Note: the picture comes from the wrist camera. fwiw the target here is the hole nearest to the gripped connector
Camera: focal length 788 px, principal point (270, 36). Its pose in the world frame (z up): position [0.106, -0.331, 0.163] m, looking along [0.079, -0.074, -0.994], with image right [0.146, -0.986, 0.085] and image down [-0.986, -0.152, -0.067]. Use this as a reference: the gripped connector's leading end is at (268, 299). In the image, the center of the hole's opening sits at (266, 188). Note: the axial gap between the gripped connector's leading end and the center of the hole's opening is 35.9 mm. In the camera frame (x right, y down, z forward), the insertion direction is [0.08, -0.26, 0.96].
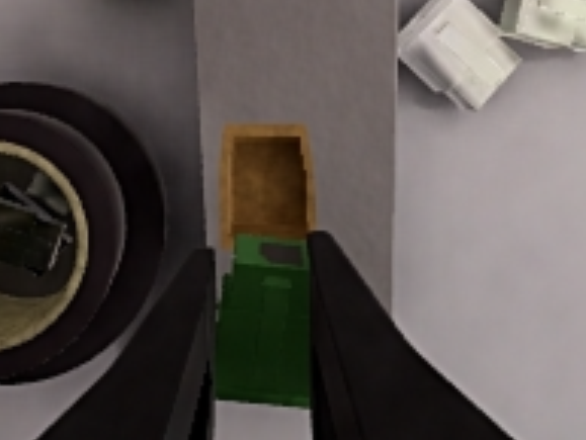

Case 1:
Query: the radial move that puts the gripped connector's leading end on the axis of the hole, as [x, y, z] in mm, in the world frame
[-0.5, 3.1, -0.5]
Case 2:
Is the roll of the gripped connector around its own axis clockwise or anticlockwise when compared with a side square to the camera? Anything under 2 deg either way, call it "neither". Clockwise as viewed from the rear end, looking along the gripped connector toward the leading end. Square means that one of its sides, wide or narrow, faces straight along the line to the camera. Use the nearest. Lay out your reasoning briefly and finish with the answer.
Across its leading end, its midline runs from (220, 294) to (315, 303)
Square to the camera, that would run from (220, 300) to (316, 297)
So it's rolled about 8° clockwise
Answer: Clockwise
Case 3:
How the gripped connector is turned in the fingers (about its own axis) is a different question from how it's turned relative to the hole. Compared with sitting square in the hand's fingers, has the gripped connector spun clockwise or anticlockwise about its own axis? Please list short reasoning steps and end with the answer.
Across its leading end, its midline runs from (220, 294) to (315, 303)
Square in the fingers, that would run from (220, 299) to (316, 298)
So it's rolled about 8° clockwise
Answer: Clockwise
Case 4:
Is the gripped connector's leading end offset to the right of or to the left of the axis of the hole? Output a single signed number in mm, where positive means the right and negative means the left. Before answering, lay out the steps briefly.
Leading end at (268, 299), hole at (266, 188)
Gap along the axis ≈ 35.9 mm
Pushed straight in, it lands at (283, 188)
Its miss has a component of 16.5 px to the right
Scale that way ≈ 5.27 px/mm
Offset = 16.5 / 5.27 = 3.1 mm
Answer: 3.1
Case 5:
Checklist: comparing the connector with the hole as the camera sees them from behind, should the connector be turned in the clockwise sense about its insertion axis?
No
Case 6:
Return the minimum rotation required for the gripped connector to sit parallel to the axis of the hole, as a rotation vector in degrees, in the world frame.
[-5, 0, -2]
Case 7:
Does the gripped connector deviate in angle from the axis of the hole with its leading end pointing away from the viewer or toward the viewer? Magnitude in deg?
0 deg
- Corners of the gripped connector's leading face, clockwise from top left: (228, 230), (326, 240), (305, 363), (213, 354)
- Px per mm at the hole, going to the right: 5.3
